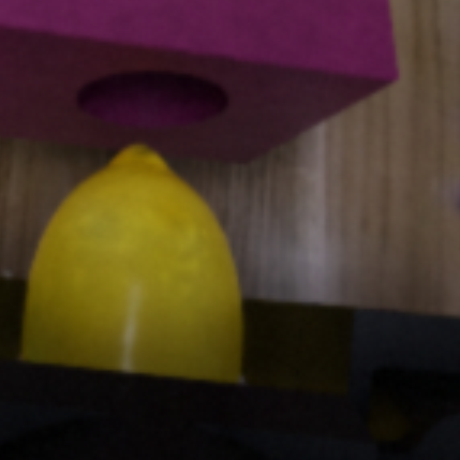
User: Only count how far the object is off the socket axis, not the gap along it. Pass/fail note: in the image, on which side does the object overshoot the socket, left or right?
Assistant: Left
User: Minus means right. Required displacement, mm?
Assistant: -3.1 mm
